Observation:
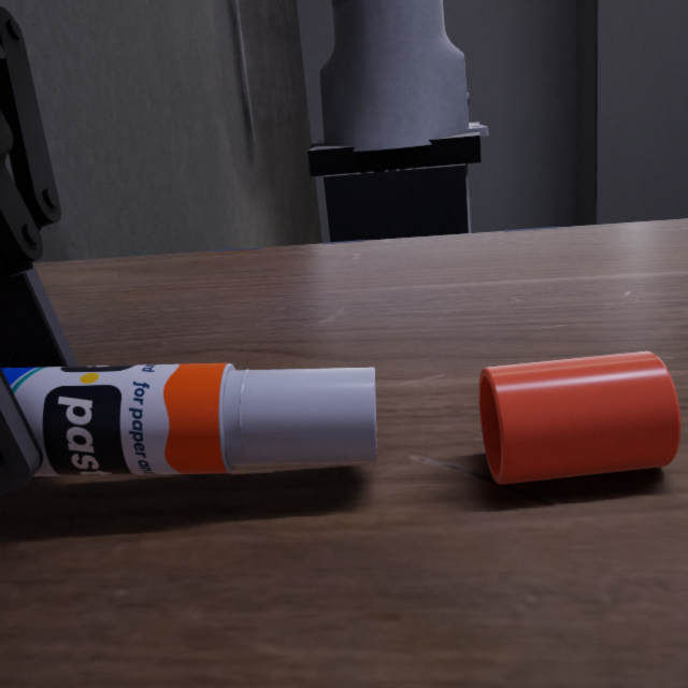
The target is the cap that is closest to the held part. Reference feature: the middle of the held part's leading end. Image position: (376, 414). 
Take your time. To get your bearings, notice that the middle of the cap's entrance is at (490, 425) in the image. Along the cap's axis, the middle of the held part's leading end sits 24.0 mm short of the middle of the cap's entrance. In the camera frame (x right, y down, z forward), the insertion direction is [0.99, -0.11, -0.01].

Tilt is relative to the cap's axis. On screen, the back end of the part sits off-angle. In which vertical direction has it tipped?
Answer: Up
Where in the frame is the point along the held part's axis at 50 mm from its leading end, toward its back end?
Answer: (148, 419)
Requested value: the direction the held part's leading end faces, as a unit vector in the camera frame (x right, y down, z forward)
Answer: [1.00, -0.02, -0.04]
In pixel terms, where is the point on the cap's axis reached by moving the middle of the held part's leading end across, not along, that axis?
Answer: (378, 437)
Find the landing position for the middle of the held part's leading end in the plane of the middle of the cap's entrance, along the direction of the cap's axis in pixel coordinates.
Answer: (486, 403)
